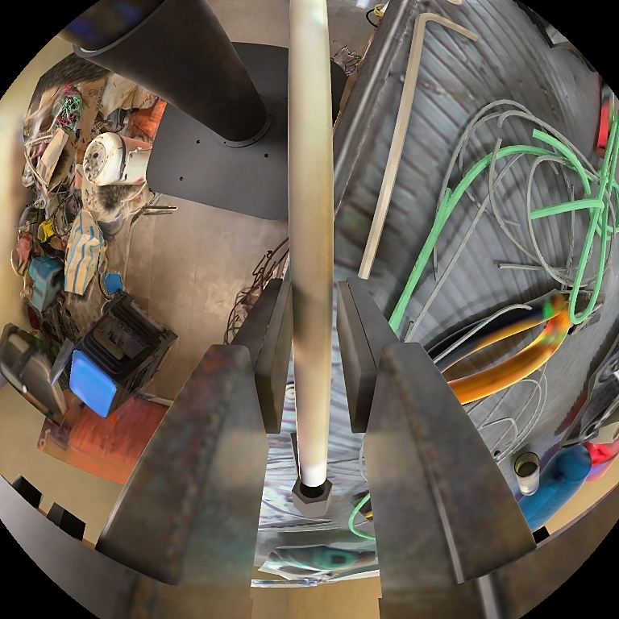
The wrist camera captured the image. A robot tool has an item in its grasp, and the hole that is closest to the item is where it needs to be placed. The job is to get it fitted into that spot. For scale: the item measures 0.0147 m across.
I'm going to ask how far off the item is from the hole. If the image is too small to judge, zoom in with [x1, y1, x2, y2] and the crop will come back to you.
[250, 400, 370, 520]
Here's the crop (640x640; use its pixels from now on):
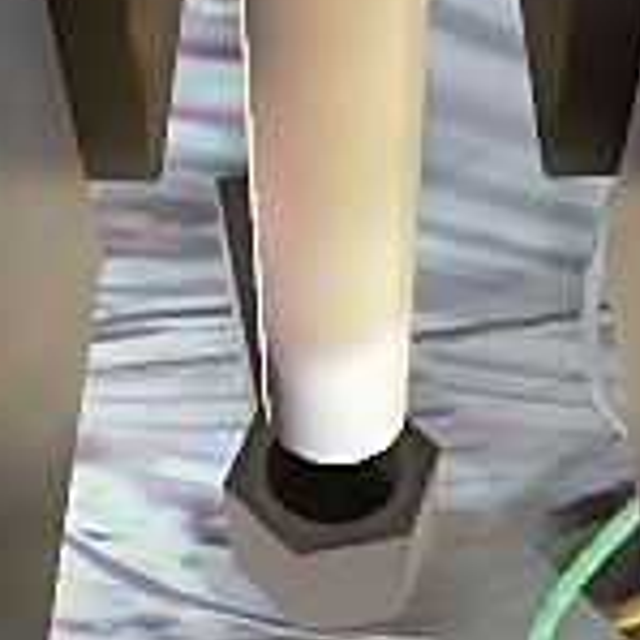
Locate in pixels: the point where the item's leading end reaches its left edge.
(265, 411)
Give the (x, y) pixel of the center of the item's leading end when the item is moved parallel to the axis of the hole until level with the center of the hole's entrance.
(336, 477)
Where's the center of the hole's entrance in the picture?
(332, 466)
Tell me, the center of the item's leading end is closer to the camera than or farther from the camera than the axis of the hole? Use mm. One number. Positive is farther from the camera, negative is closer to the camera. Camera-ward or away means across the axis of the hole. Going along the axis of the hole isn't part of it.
-2
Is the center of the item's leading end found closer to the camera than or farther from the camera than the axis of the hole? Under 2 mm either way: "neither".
neither
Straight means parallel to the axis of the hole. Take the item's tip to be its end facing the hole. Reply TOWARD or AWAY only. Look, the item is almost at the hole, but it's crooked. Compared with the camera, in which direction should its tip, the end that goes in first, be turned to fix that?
AWAY
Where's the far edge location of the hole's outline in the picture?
(332, 411)
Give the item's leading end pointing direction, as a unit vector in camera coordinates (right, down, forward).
[0.01, 0.95, 0.32]
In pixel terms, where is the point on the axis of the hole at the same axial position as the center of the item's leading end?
(332, 400)
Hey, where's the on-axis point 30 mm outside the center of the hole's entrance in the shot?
(331, 336)
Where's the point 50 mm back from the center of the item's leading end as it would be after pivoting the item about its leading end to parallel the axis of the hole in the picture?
(333, 115)
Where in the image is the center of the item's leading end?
(336, 411)
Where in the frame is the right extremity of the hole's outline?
(402, 465)
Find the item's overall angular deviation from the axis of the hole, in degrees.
4°
